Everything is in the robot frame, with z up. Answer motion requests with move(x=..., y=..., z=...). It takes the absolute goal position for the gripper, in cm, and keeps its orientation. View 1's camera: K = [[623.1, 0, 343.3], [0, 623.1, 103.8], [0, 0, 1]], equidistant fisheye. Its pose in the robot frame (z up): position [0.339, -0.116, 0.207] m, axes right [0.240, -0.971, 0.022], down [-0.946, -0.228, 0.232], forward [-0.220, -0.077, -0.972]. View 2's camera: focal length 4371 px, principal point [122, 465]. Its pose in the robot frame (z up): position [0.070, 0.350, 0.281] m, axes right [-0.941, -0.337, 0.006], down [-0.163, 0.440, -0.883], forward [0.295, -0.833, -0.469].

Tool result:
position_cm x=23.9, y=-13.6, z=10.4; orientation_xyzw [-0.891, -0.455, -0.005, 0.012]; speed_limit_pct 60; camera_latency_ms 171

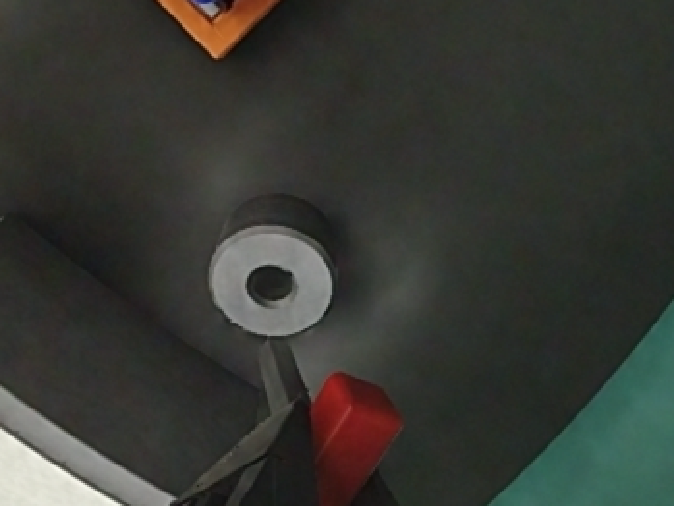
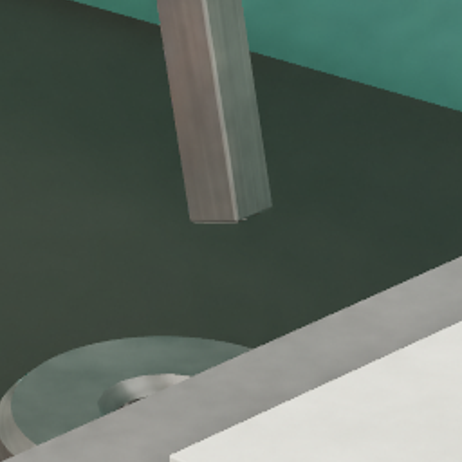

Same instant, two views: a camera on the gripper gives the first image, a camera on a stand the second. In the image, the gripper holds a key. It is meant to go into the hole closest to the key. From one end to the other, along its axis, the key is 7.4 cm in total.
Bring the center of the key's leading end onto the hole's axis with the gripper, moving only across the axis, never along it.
move(x=24.6, y=-13.2, z=10.4)

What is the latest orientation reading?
[-0.891, -0.455, -0.005, 0.012]
